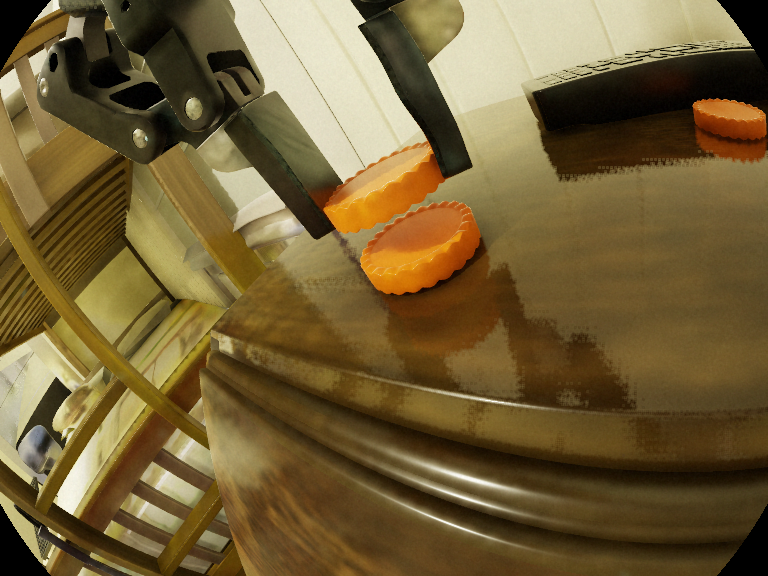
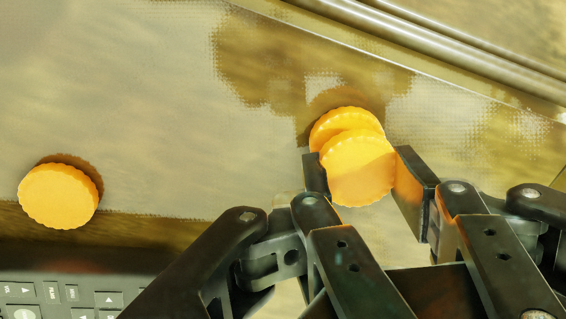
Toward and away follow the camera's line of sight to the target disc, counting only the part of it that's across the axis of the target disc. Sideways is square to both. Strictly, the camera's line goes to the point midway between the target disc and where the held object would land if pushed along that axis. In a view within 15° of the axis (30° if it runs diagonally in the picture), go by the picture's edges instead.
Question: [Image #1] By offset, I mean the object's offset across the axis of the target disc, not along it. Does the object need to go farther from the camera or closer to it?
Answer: Closer to the camera, by 2 mm.
